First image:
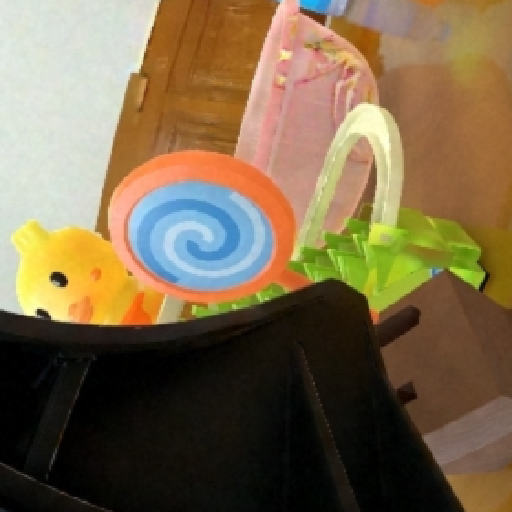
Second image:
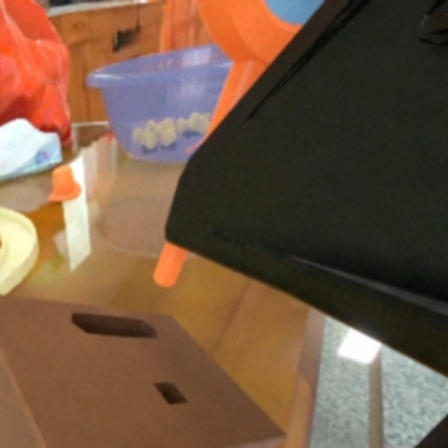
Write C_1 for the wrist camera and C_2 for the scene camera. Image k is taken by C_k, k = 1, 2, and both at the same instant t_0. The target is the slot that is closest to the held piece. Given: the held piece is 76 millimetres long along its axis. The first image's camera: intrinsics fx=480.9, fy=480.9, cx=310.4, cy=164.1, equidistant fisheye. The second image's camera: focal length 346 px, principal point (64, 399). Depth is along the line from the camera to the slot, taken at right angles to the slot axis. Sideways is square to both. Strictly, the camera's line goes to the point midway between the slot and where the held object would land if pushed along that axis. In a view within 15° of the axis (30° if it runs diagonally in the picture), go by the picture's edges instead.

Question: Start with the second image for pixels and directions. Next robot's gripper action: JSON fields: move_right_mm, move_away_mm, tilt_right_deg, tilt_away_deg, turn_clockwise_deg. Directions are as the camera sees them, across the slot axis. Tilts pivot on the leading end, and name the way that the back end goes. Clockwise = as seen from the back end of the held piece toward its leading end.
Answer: {"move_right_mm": -3.8, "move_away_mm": -1.8, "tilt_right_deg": 10, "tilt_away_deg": -1, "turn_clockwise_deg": 0}
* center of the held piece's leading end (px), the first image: (375, 319)
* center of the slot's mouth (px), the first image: (386, 331)
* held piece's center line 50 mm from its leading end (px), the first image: (216, 242)
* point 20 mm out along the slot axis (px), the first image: (343, 313)
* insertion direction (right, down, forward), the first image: [0.68, 0.48, 0.55]
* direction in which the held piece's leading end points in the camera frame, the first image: [0.77, 0.49, 0.40]
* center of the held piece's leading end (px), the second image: (161, 285)
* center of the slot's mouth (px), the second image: (117, 326)
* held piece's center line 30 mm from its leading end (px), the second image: (236, 95)
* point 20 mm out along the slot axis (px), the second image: (167, 237)
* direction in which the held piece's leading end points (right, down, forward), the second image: [-0.21, 0.77, 0.60]
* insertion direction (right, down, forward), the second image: [-0.37, 0.68, 0.63]
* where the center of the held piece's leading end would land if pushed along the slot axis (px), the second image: (133, 331)
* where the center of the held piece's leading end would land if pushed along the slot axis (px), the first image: (398, 329)

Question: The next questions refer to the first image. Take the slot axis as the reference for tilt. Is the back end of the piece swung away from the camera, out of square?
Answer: Yes
